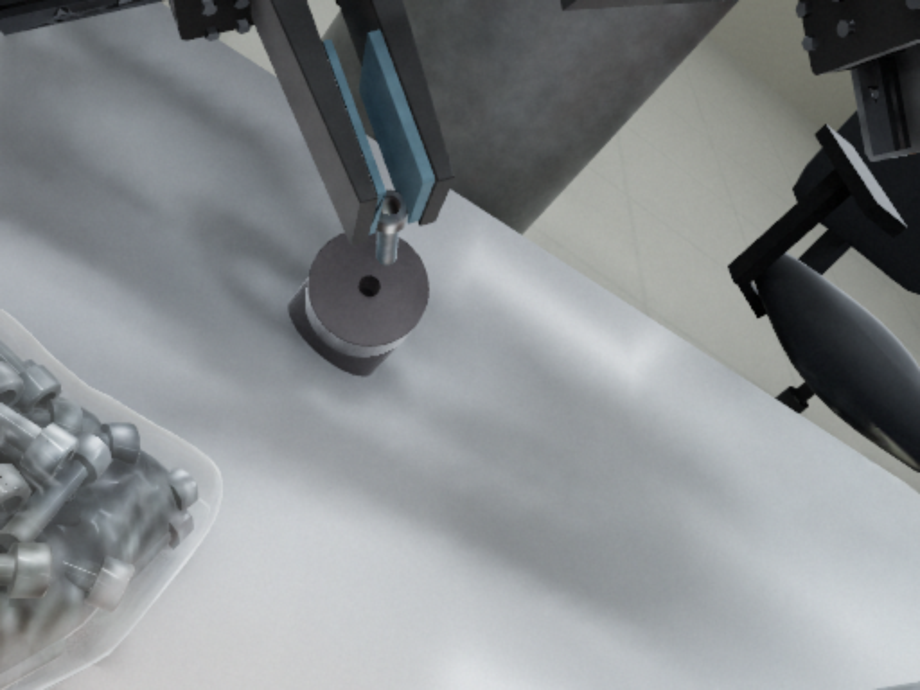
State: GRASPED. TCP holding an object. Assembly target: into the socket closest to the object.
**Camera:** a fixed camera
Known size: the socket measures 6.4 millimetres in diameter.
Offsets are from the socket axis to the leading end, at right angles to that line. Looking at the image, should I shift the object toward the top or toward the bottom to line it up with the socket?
Shift it toward the bottom of the image.
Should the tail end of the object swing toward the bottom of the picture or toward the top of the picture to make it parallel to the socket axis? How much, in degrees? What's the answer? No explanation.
14.0 degrees down
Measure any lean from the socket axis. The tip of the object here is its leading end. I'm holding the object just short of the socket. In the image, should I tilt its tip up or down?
Up
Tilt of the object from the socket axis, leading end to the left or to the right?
Right
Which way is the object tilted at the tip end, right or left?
Right
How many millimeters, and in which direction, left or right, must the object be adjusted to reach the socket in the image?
2.3 mm, left
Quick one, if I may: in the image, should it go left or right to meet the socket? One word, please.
left
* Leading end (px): [386, 256]
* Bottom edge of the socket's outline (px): [369, 297]
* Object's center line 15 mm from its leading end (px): [388, 228]
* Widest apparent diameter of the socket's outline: 22 px
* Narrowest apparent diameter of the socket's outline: 21 px
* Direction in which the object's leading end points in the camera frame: [-0.10, 0.40, 0.91]
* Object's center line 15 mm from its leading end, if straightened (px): [393, 241]
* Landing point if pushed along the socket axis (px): [377, 274]
